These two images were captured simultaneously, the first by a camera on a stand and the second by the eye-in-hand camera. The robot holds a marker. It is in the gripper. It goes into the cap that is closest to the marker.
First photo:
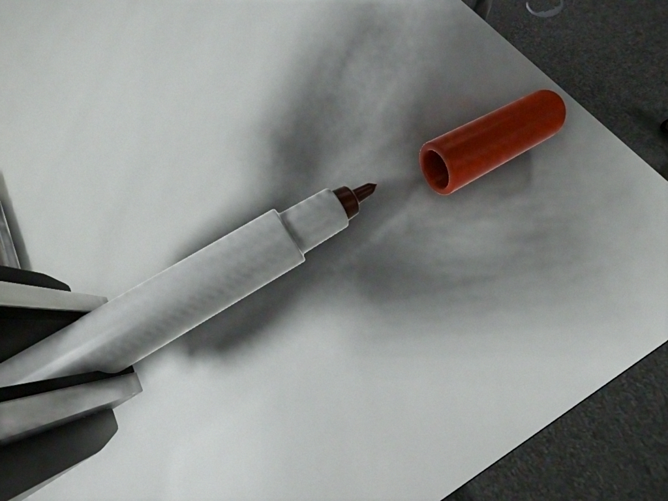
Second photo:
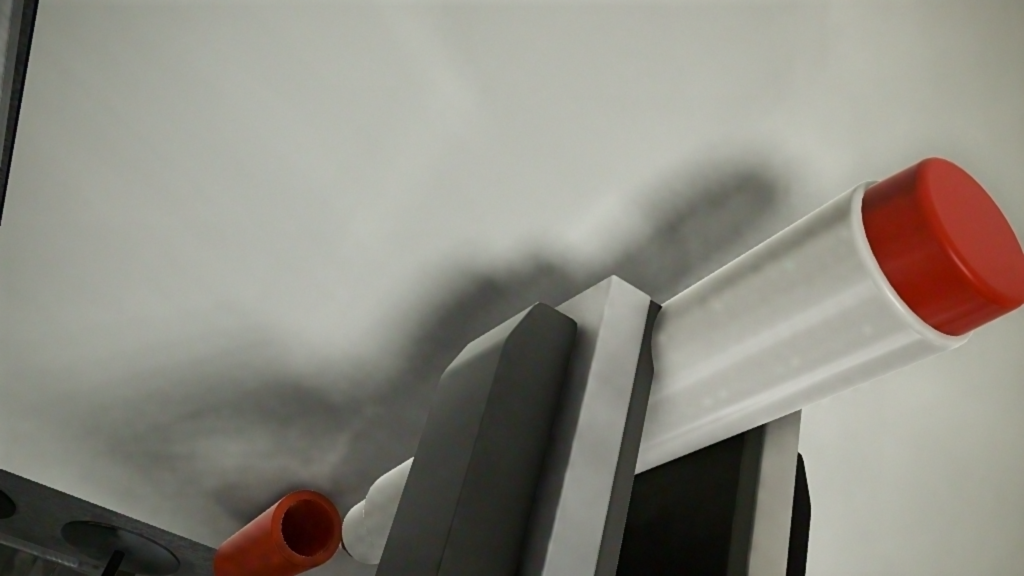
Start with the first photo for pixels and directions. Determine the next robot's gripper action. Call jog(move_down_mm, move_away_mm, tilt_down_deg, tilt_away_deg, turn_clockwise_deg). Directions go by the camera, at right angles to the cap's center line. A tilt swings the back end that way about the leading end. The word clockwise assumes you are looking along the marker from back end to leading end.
jog(3.9, 7.8, -3, 6, 0)
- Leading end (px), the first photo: (377, 184)
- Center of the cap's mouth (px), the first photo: (434, 170)
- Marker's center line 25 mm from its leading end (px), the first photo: (294, 232)
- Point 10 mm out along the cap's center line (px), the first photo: (404, 185)
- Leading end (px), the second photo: (344, 545)
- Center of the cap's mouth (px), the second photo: (308, 527)
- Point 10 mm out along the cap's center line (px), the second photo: (331, 514)
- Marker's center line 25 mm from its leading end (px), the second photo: (401, 517)
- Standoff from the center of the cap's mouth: 0.0194 m
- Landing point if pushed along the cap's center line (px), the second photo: (298, 568)
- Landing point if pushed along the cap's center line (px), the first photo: (442, 150)
